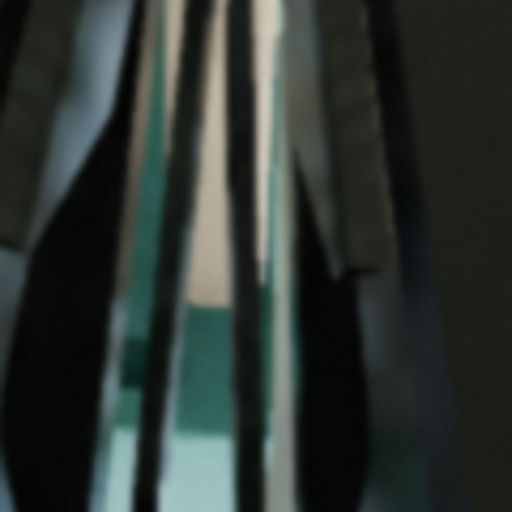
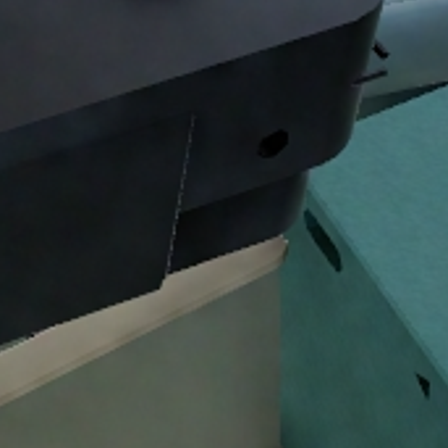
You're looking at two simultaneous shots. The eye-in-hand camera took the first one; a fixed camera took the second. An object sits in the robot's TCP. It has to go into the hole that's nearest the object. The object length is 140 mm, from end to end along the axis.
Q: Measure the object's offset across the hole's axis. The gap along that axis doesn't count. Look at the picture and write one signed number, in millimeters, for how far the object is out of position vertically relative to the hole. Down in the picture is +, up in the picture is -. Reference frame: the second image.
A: -1.7 mm

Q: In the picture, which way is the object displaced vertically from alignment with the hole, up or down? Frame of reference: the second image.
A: Up

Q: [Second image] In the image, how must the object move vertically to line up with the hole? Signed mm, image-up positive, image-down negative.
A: -1.7 mm

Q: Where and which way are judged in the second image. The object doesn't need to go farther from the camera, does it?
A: No, it doesn't.

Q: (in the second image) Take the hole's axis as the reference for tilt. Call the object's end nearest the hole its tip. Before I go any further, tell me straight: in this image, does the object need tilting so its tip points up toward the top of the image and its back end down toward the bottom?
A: No

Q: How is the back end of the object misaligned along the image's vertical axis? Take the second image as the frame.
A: Tilted down

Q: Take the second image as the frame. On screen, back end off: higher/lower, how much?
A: Lower, 4°
